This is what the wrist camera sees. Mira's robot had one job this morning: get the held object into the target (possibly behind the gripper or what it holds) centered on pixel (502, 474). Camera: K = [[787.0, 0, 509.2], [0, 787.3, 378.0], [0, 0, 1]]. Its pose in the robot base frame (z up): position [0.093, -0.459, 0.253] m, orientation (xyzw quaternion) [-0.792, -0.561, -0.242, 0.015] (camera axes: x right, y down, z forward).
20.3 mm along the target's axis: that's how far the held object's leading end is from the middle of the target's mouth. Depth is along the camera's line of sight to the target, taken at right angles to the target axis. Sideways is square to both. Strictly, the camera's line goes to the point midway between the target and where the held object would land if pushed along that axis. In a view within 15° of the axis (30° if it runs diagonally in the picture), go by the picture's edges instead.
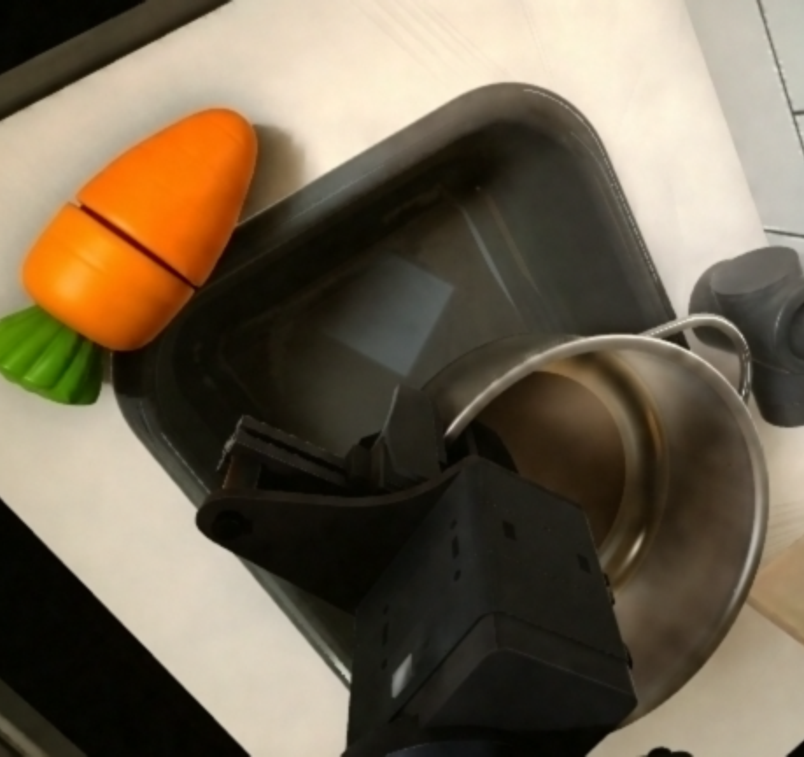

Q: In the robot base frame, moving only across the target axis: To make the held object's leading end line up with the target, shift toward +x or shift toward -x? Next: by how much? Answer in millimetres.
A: 2.5 mm +x
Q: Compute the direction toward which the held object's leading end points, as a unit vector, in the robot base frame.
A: [0.04, -0.04, -1.00]
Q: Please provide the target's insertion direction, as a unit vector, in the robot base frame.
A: [0.00, 0.00, -1.00]
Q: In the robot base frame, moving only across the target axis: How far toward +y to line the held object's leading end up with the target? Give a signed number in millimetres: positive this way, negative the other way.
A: +0.6
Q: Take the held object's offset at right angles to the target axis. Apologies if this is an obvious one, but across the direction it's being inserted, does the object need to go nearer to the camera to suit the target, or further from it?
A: further
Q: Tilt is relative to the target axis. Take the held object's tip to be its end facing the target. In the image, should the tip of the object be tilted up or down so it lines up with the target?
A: up
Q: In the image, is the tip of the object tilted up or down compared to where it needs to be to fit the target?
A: down
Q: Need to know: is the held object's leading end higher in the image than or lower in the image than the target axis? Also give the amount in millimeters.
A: 0.7 mm higher
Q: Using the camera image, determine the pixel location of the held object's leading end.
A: (522, 489)
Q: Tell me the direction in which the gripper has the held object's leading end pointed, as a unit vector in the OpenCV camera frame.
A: [-0.42, -0.20, 0.89]
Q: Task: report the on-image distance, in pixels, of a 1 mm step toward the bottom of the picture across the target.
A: 2.7
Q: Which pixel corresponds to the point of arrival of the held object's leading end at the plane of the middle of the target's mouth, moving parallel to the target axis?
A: (499, 468)
